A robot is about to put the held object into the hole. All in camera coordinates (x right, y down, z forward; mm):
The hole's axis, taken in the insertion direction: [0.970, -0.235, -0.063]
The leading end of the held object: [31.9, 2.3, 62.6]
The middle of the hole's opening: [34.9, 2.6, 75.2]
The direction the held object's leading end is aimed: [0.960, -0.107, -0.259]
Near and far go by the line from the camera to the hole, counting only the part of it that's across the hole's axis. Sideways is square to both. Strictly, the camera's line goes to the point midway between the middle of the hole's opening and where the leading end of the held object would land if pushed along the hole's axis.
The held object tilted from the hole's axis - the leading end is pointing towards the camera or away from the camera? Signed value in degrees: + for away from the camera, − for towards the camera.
-10.4

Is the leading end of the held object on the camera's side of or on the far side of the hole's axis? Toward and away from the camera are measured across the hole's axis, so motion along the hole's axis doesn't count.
camera's side

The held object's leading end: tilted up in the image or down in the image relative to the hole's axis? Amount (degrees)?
down, 8.6°
